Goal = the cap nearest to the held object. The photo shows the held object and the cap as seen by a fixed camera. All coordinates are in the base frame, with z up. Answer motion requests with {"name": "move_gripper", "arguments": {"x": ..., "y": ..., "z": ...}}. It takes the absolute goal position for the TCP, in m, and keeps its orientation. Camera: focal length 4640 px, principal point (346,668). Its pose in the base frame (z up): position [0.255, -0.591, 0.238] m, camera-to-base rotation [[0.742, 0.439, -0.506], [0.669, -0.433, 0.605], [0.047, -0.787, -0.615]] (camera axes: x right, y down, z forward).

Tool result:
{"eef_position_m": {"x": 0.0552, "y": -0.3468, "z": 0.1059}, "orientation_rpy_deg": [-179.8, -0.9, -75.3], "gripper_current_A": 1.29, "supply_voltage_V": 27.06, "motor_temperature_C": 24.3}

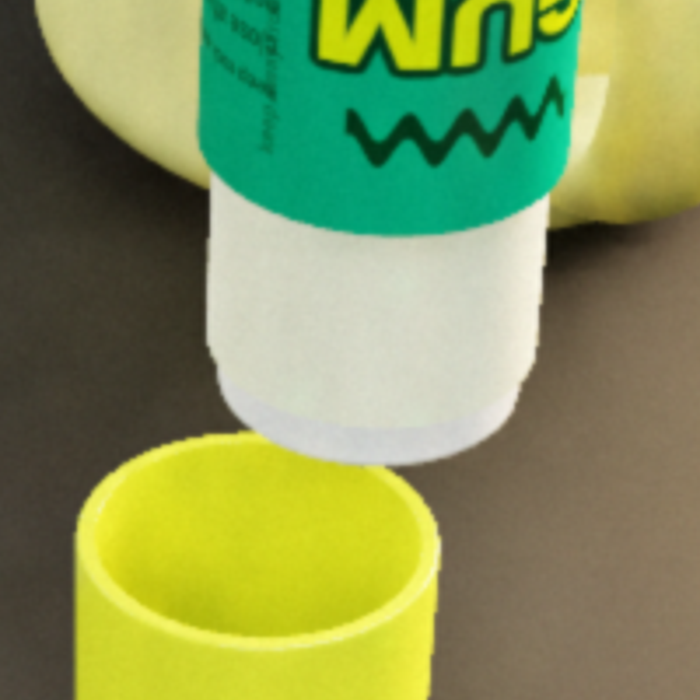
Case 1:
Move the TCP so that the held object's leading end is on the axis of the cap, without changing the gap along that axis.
{"name": "move_gripper", "arguments": {"x": 0.0494, "y": -0.3531, "z": 0.1059}}
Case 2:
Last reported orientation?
[-179.8, -0.9, -75.3]
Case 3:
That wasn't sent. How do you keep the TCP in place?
{"name": "move_gripper", "arguments": {"x": 0.0552, "y": -0.3468, "z": 0.1059}}
